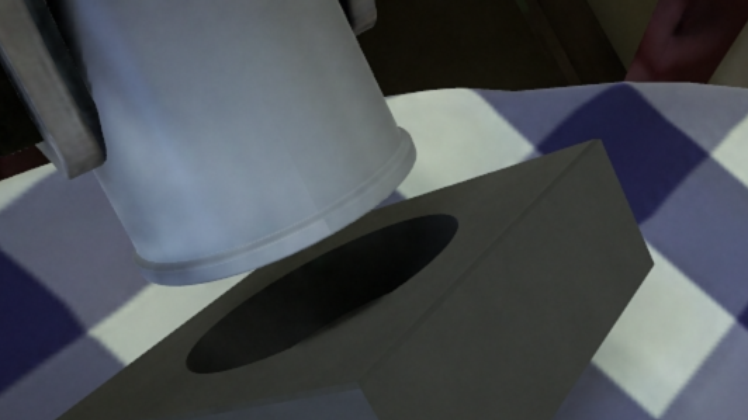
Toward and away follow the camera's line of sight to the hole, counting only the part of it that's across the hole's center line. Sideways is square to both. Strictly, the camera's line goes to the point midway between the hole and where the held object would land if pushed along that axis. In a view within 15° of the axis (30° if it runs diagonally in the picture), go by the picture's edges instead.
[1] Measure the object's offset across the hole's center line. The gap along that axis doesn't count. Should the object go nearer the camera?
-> No

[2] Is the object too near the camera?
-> Yes

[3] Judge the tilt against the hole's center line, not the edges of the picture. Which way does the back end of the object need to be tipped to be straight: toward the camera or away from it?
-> The back end needs to be tipped away from the camera.

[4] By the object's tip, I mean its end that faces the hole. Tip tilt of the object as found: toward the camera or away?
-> As found, the tip is tilted 9° away from the camera.

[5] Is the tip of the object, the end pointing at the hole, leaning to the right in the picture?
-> No

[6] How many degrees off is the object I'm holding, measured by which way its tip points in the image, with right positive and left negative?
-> -3°

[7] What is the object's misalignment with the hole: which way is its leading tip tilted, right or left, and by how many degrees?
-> Left, 3 degrees
